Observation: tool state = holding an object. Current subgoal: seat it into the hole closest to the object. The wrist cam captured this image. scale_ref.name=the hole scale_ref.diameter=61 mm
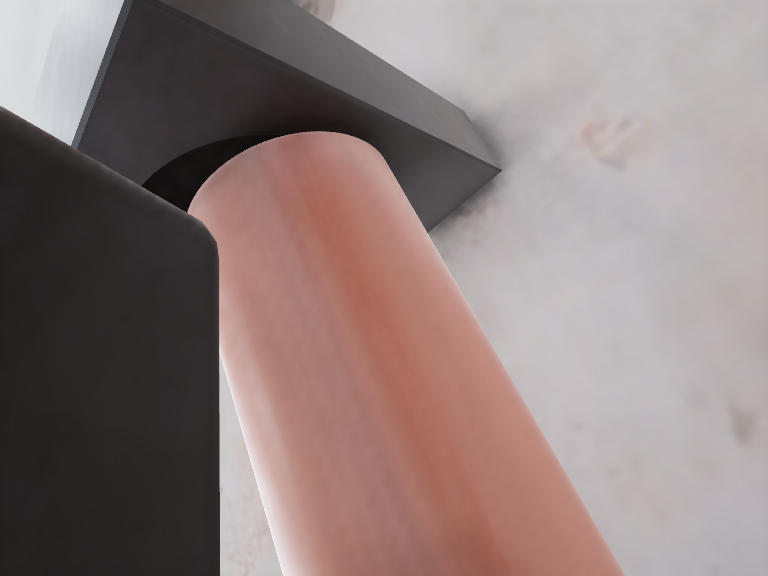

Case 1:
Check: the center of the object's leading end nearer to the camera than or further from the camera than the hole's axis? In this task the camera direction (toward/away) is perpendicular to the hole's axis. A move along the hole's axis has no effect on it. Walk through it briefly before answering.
Leading end at [296, 214], hole at [248, 216]
Gap along the axis ≈ 7.2 mm
Pushed straight in, it lands at [287, 194]
Its miss has a component of 8.7 px nearer to the camera
Scale that way ≈ 2.11 px/mm
Offset = 8.7 / 2.11 = 4.1 mm
So: Nearer
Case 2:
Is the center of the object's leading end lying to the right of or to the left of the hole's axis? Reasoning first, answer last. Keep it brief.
Leading end at [296, 214], hole at [248, 216]
Gap along the axis ≈ 7.2 mm
Pushed straight in, it lands at [287, 194]
Its miss has a component of 44.7 px to the right
Scale that way ≈ 3.57 px/mm
Offset = 44.7 / 3.57 = 12.5 mm
So: Right
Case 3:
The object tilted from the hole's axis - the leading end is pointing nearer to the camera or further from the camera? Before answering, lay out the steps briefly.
Leading end at [296, 214]
50 mm back along its center line: [365, 377]
If it were straight, that would be at [364, 381]
The difference has a component of 2.8 px nearer to the camera
At about 0.83 px/mm, that's 2.8 / 0.83 = 3.4 mm
Its rear end leans asin(3.4 / 50) = 4° that way, so its leading end points further from the camera
So: Further
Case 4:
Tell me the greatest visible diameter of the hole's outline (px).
225
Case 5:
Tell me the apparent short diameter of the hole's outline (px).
132
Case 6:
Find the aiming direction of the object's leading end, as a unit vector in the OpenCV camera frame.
[-0.40, -0.82, 0.41]
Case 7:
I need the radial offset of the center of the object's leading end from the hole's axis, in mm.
13.2
